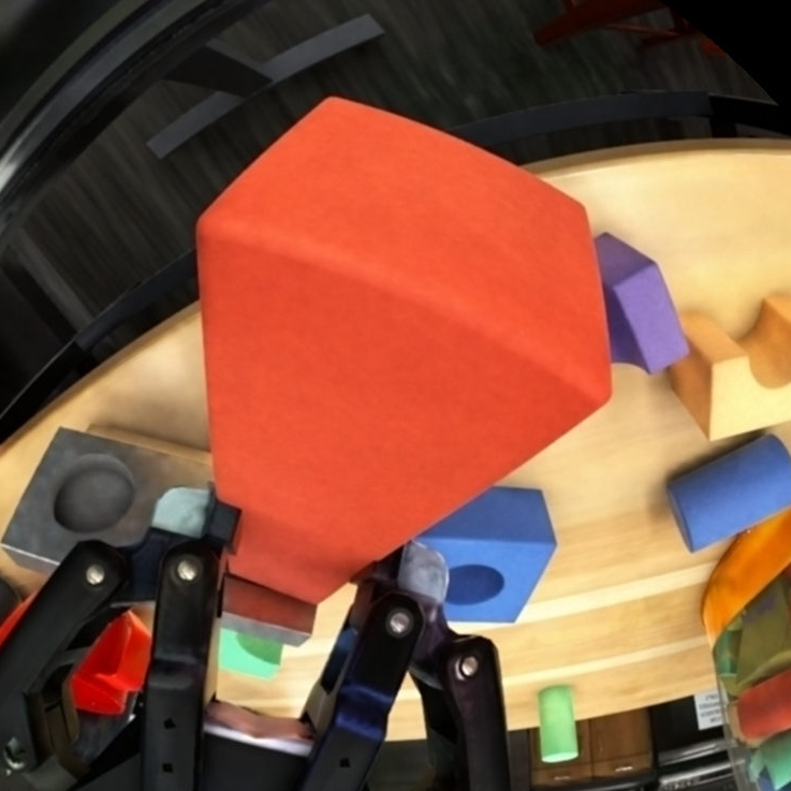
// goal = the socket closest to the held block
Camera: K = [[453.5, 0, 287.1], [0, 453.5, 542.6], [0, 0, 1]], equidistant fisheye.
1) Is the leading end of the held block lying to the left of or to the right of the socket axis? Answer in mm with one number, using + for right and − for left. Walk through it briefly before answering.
Leading end at (290, 544), socket at (239, 532)
Gap along the axis ≈ 5.2 mm
Pushed straight in, it lands at (287, 549)
Its miss has a component of 51.3 px right
Scale that way ≈ 2.48 px/mm
Offset = 51.3 / 2.48 = 20.7 mm
=> +20.7

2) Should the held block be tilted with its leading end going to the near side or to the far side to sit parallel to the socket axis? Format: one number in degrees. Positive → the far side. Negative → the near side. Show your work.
Leading end at (290, 544)
50 mm back along its center line: (309, 504)
If it were straight, that would be at (324, 477)
The difference has a component of 28.2 px to the near side
At about 2.83 px/mm, that's 28.2 / 2.83 = 10.0 mm
Its back end leans asin(10.0 / 50) = 12° that way, so its leading end points to the far side
=> -12

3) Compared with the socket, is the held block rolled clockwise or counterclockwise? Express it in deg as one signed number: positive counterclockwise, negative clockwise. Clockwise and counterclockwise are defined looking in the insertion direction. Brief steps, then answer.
Across its leading end, its midline runs from (246, 528) to (334, 561)
Matched to the socket, that would run from (244, 532) to (335, 556)
So it's rolled about 6° clockwise
=> -6

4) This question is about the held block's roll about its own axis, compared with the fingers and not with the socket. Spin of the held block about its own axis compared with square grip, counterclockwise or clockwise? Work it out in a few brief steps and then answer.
Across its leading end, its midline runs from (246, 528) to (334, 561)
Square in the fingers, that would run from (244, 532) to (335, 556)
So it's rolled about 6° clockwise
=> clockwise
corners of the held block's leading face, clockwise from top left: (263, 485), (348, 518), (318, 606), (228, 572)
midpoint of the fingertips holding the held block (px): (333, 418)
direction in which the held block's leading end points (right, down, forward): [-0.11, 0.24, 0.97]
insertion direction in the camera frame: [-0.20, 0.40, 0.89]
